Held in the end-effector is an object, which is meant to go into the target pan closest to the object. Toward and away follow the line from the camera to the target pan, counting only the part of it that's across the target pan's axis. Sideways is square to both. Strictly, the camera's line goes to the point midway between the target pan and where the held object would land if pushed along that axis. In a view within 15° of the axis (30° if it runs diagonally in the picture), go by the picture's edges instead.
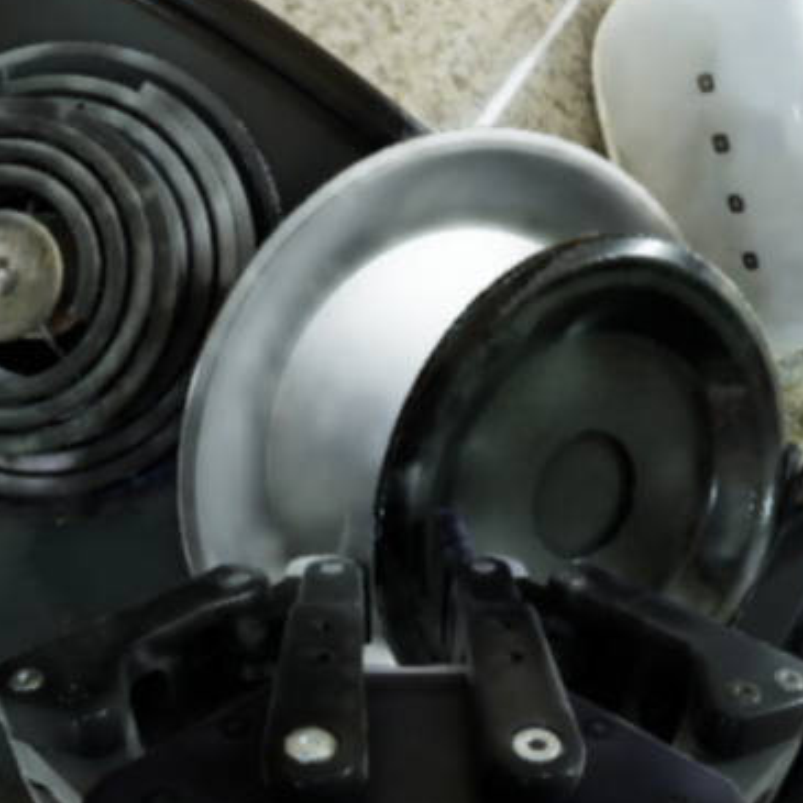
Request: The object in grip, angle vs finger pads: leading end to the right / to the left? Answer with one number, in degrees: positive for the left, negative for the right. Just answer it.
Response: 18

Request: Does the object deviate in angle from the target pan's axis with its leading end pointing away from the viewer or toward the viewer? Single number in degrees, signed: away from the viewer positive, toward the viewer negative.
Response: 6

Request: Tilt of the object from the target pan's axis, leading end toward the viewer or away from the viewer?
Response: away

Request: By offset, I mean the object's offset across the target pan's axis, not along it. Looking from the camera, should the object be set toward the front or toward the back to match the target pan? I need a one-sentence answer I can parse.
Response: It should be set toward the back.

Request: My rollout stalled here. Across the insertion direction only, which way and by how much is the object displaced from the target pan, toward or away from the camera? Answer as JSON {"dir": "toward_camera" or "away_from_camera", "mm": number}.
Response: {"dir": "toward_camera", "mm": 15.8}
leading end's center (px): (579, 494)
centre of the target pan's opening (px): (528, 471)
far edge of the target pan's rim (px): (685, 543)
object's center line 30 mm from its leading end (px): (628, 518)
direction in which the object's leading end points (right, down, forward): [-0.27, -0.20, 0.94]
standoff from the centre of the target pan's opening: 51.2 mm
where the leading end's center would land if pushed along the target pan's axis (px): (504, 460)
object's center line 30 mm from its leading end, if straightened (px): (634, 519)
